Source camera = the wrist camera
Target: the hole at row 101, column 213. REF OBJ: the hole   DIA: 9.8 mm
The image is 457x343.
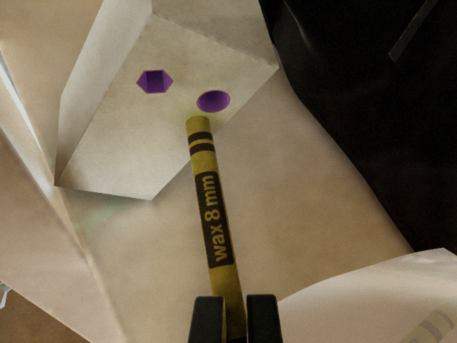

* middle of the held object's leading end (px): (197, 121)
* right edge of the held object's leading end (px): (209, 119)
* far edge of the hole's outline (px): (214, 111)
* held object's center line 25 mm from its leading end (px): (209, 192)
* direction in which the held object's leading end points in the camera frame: [-0.18, -0.91, 0.38]
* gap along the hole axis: 0.9 mm
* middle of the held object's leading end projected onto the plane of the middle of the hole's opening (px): (196, 119)
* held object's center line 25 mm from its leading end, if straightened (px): (207, 188)

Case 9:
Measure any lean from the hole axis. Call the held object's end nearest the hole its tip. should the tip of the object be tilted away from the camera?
yes

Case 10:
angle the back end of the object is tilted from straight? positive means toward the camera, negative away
-7°

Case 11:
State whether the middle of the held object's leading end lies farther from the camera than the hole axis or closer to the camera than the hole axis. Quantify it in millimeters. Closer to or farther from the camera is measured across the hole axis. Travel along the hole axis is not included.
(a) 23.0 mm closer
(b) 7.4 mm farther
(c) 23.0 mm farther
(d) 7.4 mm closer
b

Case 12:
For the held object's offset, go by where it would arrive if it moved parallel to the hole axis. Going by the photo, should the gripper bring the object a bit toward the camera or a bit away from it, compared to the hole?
A bit toward the camera, 7.4 mm.

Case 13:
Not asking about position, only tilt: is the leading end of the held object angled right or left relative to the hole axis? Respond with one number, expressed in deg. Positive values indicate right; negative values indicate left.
-1
